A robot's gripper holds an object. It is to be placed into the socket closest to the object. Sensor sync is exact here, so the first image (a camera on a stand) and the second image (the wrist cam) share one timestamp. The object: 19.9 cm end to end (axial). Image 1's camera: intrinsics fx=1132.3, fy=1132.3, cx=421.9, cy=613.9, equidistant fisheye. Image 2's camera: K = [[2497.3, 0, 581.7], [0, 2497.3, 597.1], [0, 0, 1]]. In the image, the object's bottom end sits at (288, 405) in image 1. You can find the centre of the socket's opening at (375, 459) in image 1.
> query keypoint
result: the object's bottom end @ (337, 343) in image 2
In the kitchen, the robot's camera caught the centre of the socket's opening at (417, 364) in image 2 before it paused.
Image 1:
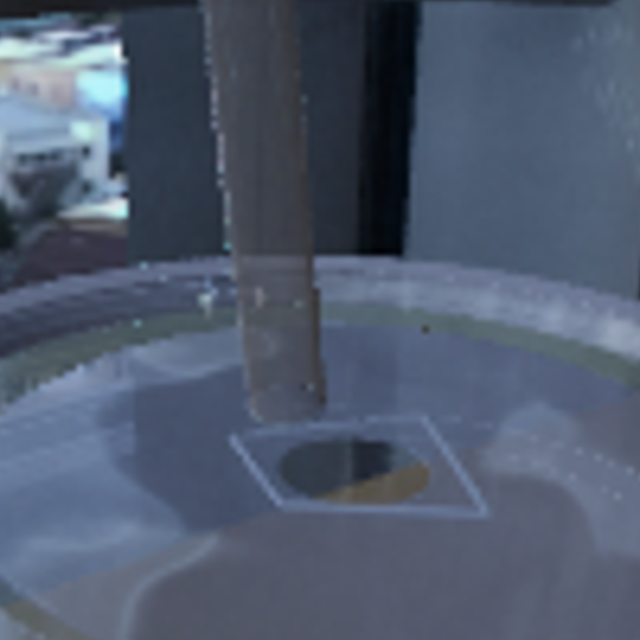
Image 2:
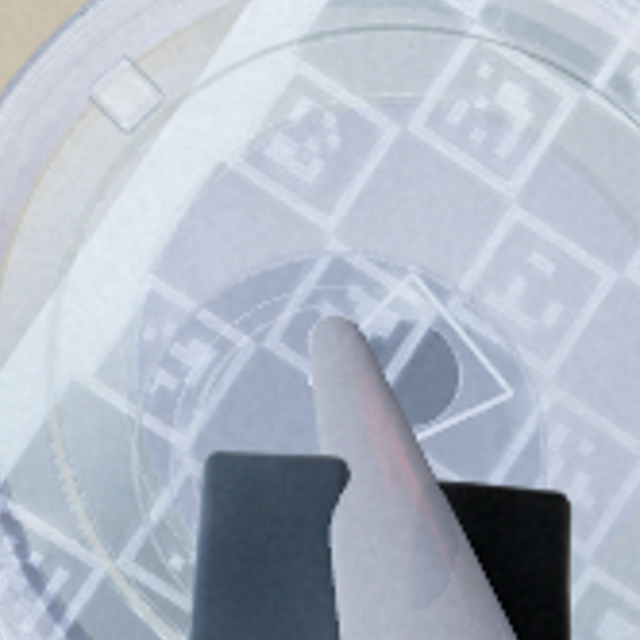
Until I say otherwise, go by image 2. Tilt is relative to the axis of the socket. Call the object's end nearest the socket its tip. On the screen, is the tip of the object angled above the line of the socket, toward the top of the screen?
Yes
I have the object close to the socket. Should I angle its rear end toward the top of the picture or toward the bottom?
Top
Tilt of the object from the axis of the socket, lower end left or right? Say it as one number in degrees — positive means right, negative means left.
1
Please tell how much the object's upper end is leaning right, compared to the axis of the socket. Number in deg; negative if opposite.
-1
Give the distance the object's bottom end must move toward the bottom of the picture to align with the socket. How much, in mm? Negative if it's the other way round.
2
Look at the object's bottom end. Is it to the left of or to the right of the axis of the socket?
left
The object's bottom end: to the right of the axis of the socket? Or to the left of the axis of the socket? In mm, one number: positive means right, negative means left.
-8
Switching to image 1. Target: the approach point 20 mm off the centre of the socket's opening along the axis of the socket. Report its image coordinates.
(388, 187)
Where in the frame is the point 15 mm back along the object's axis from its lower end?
(269, 223)
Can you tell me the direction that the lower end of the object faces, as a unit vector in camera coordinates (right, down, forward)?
[0.02, 0.73, 0.68]
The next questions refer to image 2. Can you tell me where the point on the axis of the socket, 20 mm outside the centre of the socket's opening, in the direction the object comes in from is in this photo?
(430, 343)
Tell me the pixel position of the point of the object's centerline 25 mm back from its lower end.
(341, 359)
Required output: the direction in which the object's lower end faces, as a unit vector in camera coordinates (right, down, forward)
[-0.11, -0.16, 0.98]
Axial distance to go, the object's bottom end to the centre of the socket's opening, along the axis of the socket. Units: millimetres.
2 mm
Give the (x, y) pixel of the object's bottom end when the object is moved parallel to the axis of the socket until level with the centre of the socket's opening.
(336, 345)
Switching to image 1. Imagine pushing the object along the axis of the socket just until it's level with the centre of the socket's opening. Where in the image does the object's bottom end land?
(287, 425)
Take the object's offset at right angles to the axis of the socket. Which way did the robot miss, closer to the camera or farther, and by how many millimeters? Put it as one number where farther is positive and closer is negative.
+6 mm
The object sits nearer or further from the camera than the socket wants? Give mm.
Further, 6 mm.
